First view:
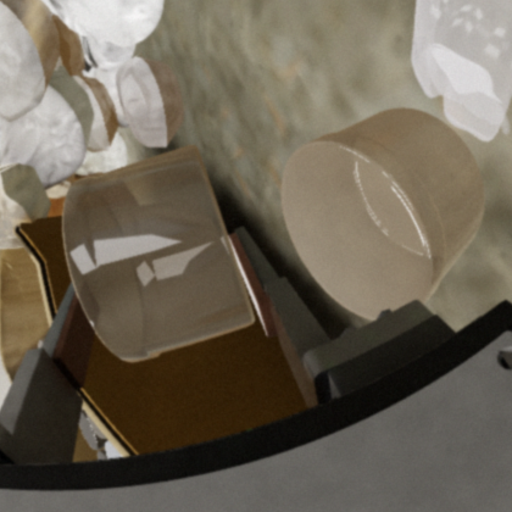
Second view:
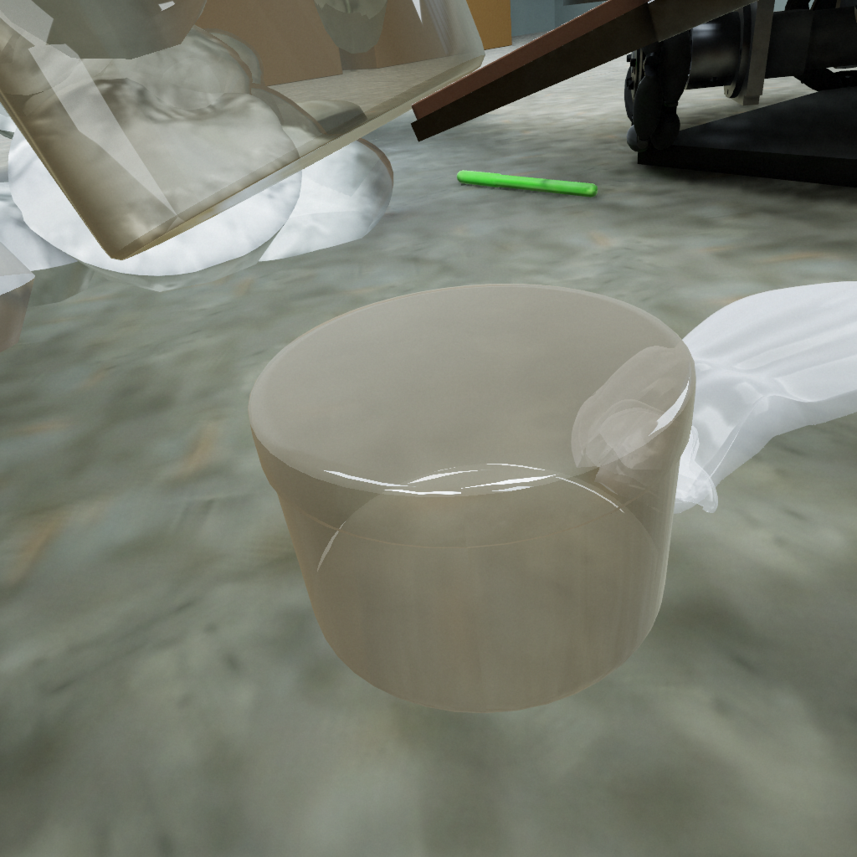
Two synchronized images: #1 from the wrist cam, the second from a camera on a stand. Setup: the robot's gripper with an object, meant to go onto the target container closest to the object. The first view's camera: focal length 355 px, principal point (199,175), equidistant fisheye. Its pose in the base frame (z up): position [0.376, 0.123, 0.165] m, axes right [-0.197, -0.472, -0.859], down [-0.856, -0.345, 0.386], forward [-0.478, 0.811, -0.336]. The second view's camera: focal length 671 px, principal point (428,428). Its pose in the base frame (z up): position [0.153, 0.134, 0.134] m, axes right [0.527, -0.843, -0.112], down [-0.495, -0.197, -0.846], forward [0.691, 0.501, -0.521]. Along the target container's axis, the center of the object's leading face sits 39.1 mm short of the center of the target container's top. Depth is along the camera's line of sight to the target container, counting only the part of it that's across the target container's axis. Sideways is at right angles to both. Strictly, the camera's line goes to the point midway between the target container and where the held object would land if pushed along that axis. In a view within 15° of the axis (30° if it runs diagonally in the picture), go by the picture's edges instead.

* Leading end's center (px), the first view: (226,233)
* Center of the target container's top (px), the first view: (343,240)
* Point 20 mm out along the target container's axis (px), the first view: (312,262)
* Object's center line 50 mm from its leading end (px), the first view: (129,264)
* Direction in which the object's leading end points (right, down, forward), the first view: [0.95, -0.32, -0.01]
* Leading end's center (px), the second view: (301,165)
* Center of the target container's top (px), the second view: (463,358)
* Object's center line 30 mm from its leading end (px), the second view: (226,24)
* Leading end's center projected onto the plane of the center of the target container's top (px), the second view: (334,329)
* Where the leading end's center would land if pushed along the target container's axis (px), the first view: (288,199)

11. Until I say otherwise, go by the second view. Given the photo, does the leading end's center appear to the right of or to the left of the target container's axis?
Left

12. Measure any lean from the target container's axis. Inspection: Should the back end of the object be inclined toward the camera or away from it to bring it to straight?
The back end should be inclined 9° toward the camera.

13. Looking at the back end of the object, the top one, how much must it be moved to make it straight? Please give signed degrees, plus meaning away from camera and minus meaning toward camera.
-9°

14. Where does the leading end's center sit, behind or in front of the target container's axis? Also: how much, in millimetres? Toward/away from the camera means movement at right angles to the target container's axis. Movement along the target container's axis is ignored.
Behind, 27.4 mm

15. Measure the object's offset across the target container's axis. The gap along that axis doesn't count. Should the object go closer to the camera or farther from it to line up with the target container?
Closer

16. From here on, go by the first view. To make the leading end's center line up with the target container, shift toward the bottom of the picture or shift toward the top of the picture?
Down
